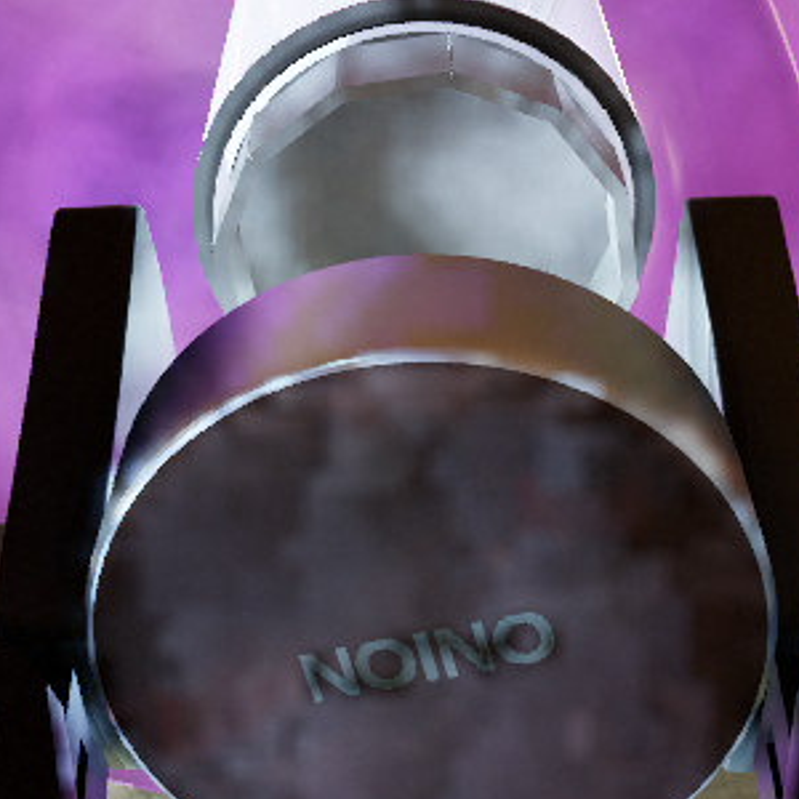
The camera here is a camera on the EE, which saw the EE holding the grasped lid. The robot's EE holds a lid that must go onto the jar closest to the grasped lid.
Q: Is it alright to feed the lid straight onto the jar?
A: Yes. It's lined up and straight, so push it straight on.
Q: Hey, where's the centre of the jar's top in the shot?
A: (424, 272)
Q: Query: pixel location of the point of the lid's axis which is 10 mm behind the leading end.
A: (428, 626)
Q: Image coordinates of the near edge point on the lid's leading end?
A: (415, 251)
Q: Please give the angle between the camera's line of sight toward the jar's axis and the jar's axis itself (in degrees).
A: 28.3
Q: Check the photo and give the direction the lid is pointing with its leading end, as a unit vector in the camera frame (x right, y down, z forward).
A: [0.03, -0.47, 0.88]
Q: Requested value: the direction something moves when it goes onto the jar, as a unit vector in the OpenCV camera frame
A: [0.01, -0.49, 0.87]
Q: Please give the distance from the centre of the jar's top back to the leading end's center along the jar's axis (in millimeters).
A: 36
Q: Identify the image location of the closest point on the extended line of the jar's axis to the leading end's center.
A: (435, 523)
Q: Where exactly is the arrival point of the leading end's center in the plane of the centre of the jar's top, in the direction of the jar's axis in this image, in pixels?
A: (418, 280)
